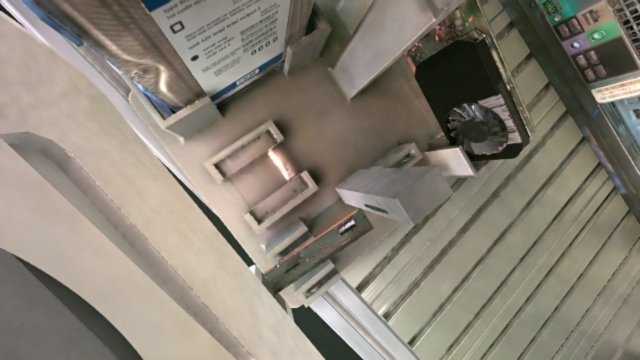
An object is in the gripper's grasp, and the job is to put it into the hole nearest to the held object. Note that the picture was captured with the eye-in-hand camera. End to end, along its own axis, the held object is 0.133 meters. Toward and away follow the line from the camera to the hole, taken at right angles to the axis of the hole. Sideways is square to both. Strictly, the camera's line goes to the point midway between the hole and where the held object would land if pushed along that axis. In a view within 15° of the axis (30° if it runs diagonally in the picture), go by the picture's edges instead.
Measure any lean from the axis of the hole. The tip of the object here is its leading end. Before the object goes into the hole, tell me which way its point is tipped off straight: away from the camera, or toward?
Toward
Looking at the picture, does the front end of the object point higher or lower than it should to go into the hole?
lower
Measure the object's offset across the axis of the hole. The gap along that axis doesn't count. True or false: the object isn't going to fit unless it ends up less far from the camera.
False
